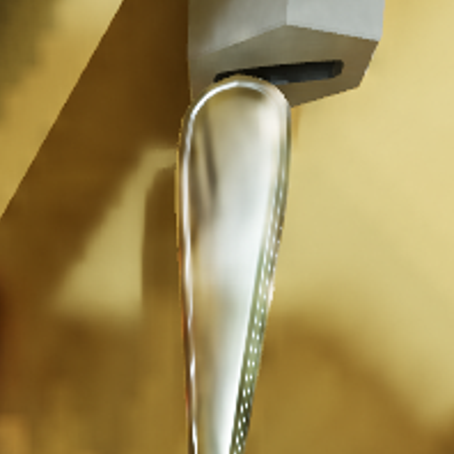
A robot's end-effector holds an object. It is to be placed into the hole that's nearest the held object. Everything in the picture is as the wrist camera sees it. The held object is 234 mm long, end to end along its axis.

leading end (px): (237, 80)
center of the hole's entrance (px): (277, 75)
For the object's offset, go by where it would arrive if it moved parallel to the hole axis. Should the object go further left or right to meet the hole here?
right
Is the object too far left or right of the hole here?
left
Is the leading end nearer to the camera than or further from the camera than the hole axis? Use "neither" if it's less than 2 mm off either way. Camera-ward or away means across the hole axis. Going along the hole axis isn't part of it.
nearer
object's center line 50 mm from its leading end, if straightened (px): (226, 340)
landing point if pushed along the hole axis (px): (238, 63)
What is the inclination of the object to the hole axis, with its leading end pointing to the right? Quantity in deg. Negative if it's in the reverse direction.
+1
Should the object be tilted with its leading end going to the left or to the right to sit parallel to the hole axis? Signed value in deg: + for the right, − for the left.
-1
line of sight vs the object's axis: 69°
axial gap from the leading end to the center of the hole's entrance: 3.2 mm
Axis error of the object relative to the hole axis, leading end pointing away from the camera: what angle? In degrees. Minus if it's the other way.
0
